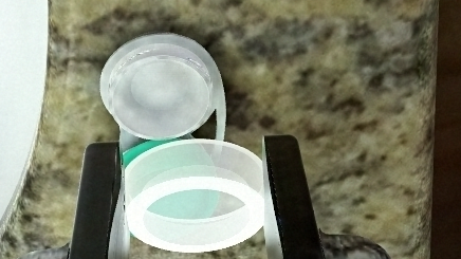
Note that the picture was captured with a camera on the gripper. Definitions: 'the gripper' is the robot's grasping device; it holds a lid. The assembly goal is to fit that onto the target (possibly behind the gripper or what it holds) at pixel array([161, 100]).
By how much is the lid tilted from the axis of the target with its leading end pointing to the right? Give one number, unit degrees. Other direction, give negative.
3.8

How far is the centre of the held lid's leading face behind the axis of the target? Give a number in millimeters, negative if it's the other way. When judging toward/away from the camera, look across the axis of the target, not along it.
-4.0

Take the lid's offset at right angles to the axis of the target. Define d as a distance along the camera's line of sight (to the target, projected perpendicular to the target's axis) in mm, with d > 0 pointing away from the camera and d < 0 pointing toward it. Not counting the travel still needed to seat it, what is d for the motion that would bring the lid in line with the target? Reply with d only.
4.0

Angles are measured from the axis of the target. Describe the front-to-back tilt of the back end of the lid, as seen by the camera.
Leaning away from the camera

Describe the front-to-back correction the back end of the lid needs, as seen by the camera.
Leaning toward the camera
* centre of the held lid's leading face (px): (195, 182)
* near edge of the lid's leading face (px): (189, 138)
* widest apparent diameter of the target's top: 105 px
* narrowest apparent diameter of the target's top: 84 px
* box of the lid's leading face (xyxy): [120, 138, 268, 221]
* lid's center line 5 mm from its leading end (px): (196, 202)
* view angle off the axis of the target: 36.1°
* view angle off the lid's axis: 56.2°
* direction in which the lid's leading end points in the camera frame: [-0.06, -0.75, 0.66]
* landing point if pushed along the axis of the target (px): (182, 85)
